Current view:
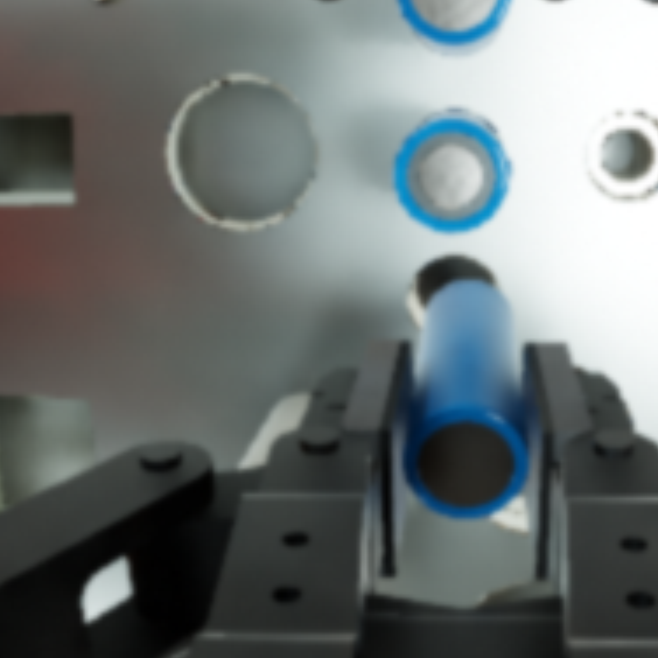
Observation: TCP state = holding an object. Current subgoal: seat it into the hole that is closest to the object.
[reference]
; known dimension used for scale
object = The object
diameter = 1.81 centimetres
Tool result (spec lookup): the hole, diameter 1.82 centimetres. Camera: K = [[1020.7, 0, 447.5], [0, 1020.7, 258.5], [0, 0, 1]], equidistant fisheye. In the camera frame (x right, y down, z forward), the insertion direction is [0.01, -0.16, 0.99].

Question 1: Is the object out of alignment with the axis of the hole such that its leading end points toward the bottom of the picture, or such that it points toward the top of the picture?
up

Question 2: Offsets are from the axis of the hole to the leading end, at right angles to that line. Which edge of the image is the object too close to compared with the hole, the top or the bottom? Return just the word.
bottom

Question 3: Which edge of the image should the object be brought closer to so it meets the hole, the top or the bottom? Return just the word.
top

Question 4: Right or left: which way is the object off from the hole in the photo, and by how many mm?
Right, 3 mm

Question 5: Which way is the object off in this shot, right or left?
It's off to the right.

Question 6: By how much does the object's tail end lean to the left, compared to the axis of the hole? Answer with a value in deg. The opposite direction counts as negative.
1

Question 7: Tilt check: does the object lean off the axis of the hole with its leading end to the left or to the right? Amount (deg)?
1° right

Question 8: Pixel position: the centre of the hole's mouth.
(454, 301)

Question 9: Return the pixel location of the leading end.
(469, 321)

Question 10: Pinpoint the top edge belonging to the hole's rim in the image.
(454, 256)

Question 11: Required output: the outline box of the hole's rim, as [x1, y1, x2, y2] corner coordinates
[410, 257, 499, 344]

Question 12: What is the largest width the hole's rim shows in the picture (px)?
90

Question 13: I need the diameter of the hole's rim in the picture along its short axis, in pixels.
87

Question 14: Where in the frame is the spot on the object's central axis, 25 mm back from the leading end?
(468, 367)

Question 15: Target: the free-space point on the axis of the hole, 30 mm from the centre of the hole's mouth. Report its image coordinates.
(453, 335)

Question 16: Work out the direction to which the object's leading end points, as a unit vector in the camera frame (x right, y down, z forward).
[0.03, -0.26, 0.96]

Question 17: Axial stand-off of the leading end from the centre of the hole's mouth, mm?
Unclear when looking along the axis: about 0 to 12 mm. A side view would settle it.

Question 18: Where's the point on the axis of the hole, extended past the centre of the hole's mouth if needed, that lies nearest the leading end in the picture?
(454, 308)

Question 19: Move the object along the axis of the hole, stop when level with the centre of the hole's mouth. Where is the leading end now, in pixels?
(469, 314)

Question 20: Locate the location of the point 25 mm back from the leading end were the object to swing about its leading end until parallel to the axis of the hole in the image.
(470, 353)
